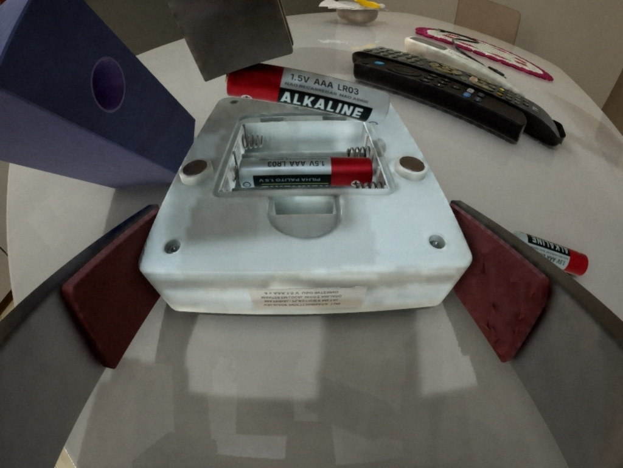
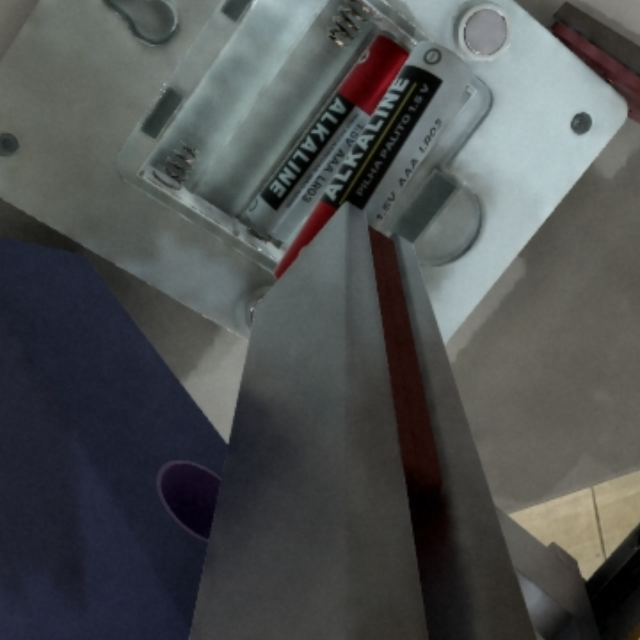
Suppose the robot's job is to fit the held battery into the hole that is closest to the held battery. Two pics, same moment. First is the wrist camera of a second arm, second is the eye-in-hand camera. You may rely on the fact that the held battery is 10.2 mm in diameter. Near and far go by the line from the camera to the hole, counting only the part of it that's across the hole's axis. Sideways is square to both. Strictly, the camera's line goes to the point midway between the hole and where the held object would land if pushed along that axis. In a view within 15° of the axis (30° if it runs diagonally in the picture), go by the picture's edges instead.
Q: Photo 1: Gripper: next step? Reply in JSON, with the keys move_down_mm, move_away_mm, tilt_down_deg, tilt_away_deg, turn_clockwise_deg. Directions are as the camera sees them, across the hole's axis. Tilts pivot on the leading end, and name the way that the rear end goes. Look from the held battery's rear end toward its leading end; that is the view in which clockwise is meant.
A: {"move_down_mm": -5.0, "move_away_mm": -6.7, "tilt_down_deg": -13, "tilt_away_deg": -4, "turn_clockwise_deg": 0}
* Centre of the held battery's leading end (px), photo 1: (226,77)
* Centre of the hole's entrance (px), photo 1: (109,84)
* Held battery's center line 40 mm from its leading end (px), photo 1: (369,105)
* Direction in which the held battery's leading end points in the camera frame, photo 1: [-0.97, -0.13, -0.21]
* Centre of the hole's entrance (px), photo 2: (203,501)
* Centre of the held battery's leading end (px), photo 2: (295,298)
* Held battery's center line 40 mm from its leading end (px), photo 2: (431,81)
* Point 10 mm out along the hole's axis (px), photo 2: (240,452)
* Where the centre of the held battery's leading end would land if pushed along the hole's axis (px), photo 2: (175,459)
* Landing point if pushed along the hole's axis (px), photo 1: (124,96)
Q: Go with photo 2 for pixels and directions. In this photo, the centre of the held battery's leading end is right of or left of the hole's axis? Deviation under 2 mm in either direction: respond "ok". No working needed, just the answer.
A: Left
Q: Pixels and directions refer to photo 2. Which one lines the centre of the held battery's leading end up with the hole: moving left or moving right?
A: Right
